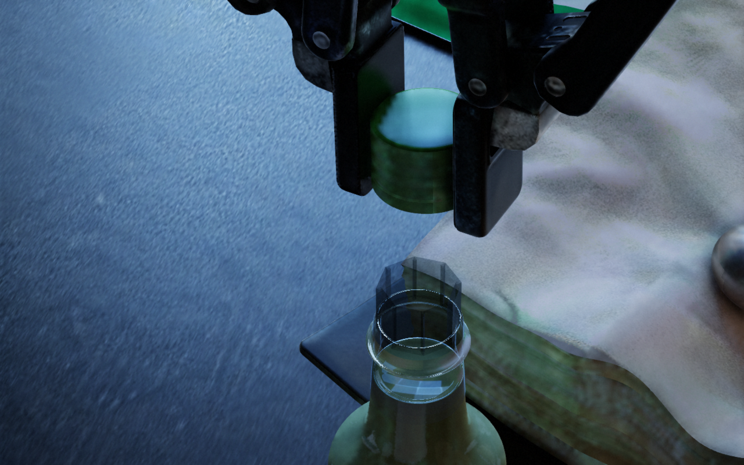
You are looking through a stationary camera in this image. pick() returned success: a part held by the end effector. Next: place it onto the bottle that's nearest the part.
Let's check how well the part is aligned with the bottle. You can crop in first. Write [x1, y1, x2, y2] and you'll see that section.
[270, 90, 540, 360]
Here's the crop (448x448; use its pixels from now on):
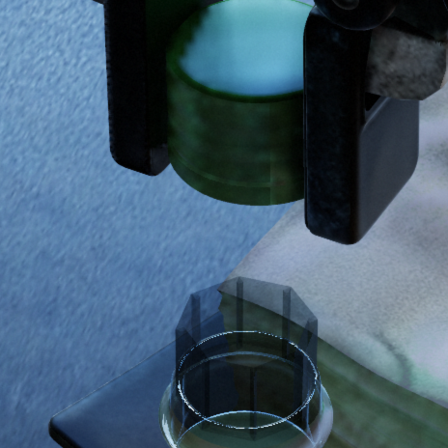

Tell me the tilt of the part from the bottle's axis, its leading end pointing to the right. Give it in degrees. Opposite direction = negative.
1

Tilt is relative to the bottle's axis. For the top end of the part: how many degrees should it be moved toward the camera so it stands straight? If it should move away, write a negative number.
+4°

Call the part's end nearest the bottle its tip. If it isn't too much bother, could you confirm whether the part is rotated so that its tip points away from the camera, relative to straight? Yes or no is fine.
No

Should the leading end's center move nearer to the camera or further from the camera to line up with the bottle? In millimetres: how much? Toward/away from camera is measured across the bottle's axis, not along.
4.0 mm nearer

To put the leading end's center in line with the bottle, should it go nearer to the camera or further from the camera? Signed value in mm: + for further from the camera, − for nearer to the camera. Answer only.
-4.0

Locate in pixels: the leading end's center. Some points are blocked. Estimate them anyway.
[260, 150]

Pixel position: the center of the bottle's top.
[247, 324]

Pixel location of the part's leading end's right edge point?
[352, 149]

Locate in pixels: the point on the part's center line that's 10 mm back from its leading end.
[259, 92]

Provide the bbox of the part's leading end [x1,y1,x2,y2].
[168, 96, 352, 207]

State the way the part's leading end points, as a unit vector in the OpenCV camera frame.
[0.03, 0.78, 0.62]

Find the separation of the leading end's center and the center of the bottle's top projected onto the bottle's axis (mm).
29.7

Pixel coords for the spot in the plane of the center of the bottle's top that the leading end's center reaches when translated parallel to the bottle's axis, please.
[258, 305]

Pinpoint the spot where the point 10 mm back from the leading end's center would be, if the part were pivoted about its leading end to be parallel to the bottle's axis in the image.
[260, 95]
